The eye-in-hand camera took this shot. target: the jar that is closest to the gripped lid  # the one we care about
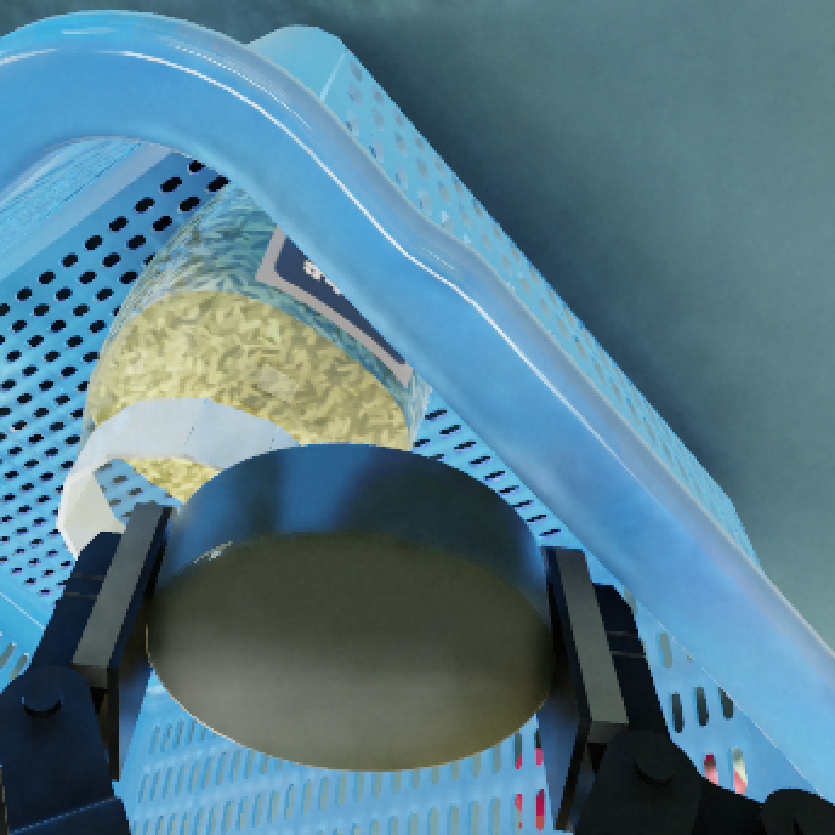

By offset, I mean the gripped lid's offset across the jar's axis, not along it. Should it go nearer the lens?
No
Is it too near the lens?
Yes
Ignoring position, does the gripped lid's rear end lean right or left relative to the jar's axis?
Right
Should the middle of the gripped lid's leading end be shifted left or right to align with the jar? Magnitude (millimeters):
Left, 29.5 mm
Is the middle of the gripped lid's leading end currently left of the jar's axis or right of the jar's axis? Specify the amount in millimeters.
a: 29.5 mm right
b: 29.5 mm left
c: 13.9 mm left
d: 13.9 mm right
a
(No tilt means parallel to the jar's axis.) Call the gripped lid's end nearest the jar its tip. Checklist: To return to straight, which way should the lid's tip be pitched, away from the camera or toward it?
The tip should be pitched 2° toward the camera.
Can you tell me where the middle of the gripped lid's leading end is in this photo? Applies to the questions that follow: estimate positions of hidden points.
(353, 571)
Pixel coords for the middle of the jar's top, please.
(191, 552)
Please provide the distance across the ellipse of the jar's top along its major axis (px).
286 px
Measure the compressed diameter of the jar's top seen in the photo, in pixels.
169 px
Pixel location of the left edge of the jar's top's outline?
(56, 506)
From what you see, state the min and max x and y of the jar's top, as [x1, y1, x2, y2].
[58, 451, 330, 640]
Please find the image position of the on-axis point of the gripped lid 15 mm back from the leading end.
(347, 653)
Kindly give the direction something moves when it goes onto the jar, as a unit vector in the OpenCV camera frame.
[0.21, -0.53, 0.82]
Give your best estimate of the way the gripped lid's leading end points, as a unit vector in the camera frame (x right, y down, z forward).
[0.08, -0.54, 0.84]
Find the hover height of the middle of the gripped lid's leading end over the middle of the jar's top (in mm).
11.2 mm
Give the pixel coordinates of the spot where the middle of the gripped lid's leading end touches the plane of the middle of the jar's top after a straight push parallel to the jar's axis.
(365, 518)
